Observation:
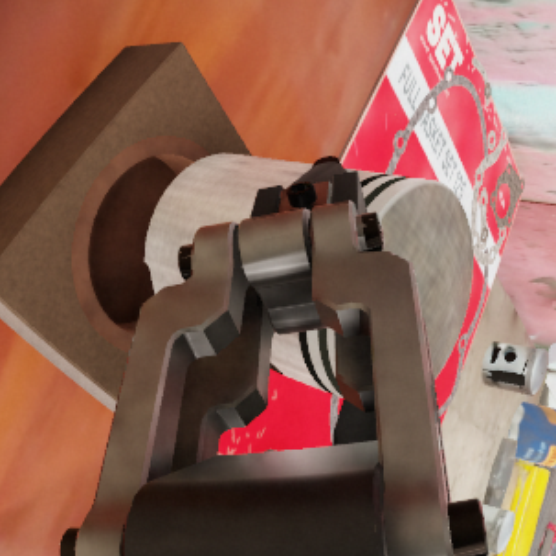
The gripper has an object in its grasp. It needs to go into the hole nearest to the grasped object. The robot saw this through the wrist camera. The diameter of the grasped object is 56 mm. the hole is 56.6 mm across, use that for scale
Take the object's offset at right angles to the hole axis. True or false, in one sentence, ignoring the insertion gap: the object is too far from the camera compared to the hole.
True, it is too far from the camera.
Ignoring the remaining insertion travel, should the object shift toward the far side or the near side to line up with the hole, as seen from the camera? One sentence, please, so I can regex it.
It should shift toward the near side.
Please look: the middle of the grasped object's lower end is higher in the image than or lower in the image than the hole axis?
higher
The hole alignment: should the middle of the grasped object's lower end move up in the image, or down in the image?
down
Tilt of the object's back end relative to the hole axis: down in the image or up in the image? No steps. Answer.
down
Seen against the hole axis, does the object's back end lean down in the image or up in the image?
down
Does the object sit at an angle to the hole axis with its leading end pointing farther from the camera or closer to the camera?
farther
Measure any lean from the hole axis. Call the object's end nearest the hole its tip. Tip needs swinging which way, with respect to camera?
Toward the camera.
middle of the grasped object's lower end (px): (221,246)
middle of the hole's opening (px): (164,247)
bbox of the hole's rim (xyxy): [88, 154, 228, 337]
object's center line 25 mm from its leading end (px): (281,263)
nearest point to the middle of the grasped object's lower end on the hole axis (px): (199,255)
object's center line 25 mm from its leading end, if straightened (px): (286,260)
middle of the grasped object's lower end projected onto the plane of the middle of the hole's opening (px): (186,239)
